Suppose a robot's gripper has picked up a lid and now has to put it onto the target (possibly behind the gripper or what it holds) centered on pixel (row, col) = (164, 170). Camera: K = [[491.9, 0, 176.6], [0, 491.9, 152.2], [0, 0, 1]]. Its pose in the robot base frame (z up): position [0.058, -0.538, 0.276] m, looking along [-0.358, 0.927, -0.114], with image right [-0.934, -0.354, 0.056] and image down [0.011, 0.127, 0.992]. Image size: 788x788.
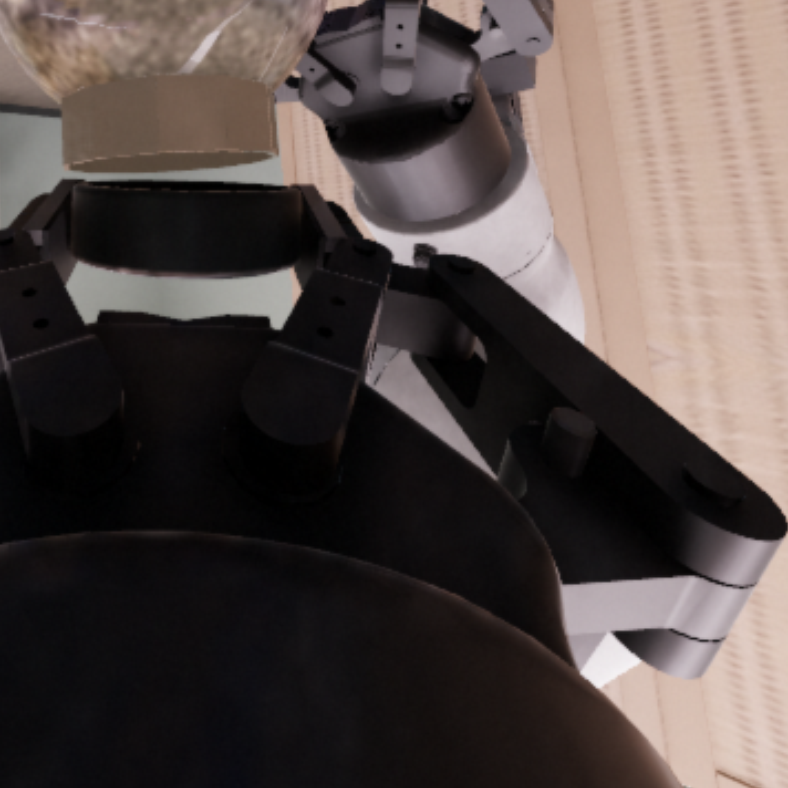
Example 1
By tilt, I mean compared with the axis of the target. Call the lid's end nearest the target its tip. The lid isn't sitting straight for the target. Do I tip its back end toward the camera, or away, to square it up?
Toward
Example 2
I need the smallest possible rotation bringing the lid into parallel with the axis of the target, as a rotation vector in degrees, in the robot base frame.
[7, -2, 0]
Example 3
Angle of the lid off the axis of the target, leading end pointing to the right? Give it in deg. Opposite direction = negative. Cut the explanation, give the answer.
4
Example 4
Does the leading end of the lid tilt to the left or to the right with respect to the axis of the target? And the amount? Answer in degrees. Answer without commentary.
4 degrees right
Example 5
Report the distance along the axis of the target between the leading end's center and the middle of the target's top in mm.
5 mm
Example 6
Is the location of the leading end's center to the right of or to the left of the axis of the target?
Right
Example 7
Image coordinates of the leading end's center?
(186, 184)
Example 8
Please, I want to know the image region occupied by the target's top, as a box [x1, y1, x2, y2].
[63, 150, 278, 173]
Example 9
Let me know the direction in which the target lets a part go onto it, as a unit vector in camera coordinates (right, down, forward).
[-0.06, -0.99, 0.11]
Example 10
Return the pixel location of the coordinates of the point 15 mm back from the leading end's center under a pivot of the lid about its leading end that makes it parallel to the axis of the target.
(189, 236)
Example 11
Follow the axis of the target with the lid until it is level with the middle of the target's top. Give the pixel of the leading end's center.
(185, 166)
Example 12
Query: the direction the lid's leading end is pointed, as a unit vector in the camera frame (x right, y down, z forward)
[0.02, -1.00, 0.02]
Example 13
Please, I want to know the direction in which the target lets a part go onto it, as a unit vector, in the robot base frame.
[0.00, 0.00, -1.00]
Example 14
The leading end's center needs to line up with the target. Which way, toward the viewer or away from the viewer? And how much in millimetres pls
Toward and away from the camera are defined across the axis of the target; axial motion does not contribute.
Unclear from this view: somewhere between 20 mm toward and 7 mm away. A closer look or another angle would help.
